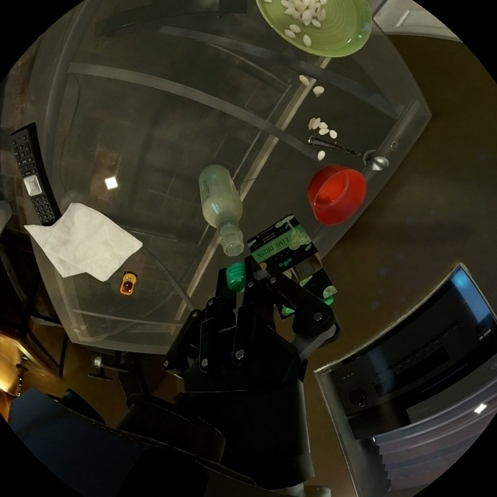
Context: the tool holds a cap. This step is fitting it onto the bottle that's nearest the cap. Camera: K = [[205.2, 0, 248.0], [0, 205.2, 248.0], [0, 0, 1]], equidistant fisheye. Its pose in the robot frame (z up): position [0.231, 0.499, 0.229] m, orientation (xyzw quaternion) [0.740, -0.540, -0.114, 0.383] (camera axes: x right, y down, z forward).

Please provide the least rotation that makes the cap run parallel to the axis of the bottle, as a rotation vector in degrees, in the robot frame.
[5, 3, 0]

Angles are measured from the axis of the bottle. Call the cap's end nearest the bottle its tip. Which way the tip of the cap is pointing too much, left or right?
It points too much to the right.

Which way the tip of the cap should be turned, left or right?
It should be turned to the left.

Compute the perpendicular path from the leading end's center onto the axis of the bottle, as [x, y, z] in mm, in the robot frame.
[13.1, 7.0, 0.0]

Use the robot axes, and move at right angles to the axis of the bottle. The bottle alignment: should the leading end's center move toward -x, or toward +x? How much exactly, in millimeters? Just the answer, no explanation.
13.1 mm +x

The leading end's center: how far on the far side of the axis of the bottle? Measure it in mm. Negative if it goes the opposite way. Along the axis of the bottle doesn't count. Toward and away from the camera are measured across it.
14.9

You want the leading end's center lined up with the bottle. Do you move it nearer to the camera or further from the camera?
nearer
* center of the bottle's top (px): [234, 249]
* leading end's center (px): [239, 270]
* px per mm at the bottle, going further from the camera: 0.7
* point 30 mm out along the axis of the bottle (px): [241, 273]
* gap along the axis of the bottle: 14.8 mm
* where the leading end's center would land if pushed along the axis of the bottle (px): [236, 259]
